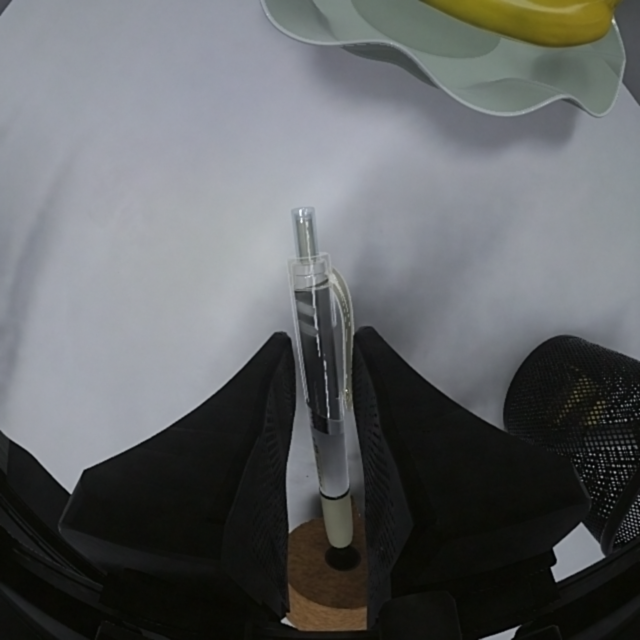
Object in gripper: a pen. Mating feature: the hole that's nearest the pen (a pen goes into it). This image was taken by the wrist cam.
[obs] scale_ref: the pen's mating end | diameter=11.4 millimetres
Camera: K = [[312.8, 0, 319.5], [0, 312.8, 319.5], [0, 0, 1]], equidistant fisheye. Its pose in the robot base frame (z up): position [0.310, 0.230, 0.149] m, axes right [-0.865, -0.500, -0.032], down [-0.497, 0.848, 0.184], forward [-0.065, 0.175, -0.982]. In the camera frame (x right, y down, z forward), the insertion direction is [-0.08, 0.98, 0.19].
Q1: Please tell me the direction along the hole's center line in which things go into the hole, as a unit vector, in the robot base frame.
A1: [-0.43, 0.90, 0.00]

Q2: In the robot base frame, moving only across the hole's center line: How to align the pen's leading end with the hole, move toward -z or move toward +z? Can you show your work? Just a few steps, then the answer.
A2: Move to the right ≈ 1.0 mm, along [-0.89, -0.42, 0.19]
Move away from the viewer ≈ -2.6 mm, along [-0.17, -0.08, -0.98]
z: 1.0 × 0.19 + -2.6 × -0.98 = 2.7 mm
So: +z

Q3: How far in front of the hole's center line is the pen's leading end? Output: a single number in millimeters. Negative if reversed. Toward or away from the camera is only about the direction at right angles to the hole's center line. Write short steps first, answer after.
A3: Leading end at [342, 552], hole at [343, 557]
Gap along the axis ≈ 1.1 mm
Pushed straight in, it lands at [341, 553]
Its miss has a component of 3.9 px away from the viewer
Scale that way ≈ 1.49 px/mm
Offset = 3.9 / 1.49 = 2.6 mm
So: -2.6

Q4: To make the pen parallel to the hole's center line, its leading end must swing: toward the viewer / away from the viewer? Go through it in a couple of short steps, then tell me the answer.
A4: If it were straight, the pen would be seen about 38° from end-on
It's seen about 28° from end-on
Its tail end leans 38 - 28 = 10° toward the viewer, so its leading end points away from the viewer
So: Toward

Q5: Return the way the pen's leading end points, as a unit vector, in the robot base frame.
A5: [-0.57, 0.80, -0.16]

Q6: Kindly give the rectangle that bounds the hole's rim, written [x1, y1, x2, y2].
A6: [327, 546, 358, 569]

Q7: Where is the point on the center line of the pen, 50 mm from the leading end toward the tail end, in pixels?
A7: [335, 494]

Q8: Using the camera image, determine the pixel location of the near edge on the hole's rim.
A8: [340, 569]

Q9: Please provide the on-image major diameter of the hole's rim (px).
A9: 32 px

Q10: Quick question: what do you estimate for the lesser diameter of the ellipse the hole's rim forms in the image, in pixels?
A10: 23 px

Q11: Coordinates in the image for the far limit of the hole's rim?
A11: [345, 546]

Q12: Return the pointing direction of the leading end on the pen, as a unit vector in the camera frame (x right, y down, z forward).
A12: [0.10, 0.94, 0.34]
